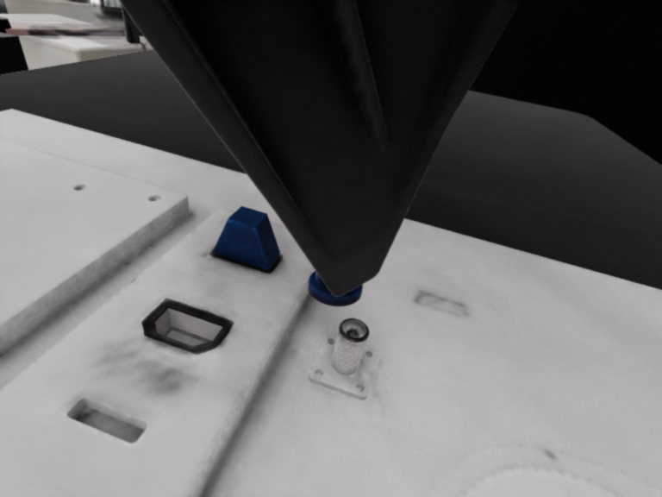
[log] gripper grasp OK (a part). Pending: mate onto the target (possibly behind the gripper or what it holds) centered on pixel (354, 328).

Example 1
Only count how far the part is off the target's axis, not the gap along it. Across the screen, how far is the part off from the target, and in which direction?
7.7 mm to the left

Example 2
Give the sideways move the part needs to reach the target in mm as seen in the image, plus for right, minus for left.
+7.7 mm

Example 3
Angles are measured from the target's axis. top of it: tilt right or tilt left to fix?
right

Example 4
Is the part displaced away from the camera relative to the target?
Yes

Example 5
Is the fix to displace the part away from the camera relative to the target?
No

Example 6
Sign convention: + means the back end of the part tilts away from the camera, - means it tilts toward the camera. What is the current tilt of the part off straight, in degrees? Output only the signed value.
+8

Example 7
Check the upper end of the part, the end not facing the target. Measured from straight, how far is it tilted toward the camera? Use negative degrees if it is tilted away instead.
-8°

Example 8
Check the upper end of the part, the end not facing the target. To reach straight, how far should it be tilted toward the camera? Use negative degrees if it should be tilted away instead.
8°
